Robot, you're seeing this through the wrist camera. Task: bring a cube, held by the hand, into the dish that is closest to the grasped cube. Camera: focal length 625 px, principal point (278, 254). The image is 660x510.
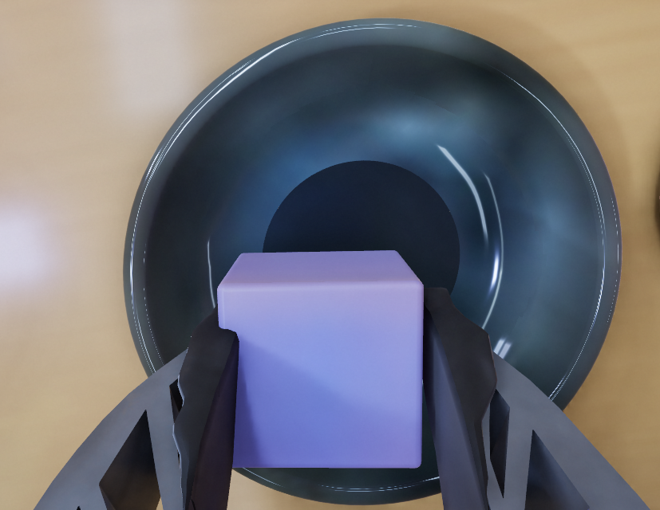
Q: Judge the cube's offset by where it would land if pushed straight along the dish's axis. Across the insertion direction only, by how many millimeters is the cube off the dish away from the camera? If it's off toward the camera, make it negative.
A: +5.5 mm

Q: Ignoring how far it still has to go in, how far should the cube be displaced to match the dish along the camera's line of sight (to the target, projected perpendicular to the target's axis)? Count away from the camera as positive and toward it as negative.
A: -5.5 mm

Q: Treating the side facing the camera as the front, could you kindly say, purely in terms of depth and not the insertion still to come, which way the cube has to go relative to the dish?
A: Toward the front

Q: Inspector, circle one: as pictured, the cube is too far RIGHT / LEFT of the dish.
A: Left

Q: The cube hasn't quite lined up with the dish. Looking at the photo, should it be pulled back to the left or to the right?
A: It should be pulled back to the right.

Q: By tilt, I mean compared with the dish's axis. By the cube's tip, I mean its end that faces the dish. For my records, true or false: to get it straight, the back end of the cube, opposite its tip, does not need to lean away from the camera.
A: False
